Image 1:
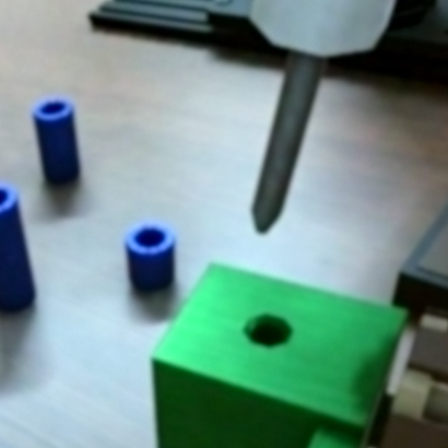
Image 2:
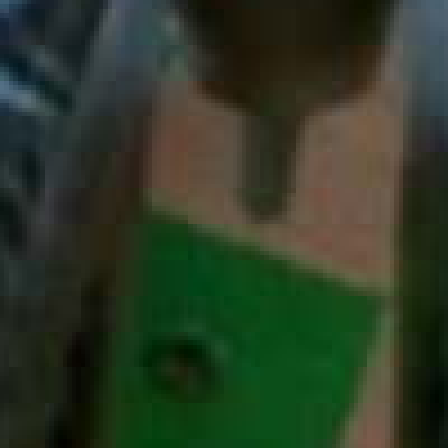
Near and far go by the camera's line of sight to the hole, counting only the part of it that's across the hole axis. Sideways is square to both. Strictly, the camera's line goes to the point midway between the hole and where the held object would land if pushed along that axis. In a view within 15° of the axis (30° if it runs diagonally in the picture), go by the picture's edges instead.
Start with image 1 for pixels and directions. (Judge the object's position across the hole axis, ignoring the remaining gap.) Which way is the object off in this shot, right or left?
It's off to the left.
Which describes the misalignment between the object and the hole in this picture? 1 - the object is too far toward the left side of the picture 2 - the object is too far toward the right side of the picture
1
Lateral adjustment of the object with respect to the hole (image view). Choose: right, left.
Right
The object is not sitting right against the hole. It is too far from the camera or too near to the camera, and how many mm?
Too near to the camera, by 5.8 mm.
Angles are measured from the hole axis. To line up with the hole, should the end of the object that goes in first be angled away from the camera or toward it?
toward
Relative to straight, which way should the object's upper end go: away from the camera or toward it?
Its upper end should go away from the camera.
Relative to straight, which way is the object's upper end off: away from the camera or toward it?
Its upper end is off toward the camera.
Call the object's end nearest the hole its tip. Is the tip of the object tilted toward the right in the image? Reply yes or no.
no
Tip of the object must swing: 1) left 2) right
2
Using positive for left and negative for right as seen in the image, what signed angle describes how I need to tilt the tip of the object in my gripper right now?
-8°
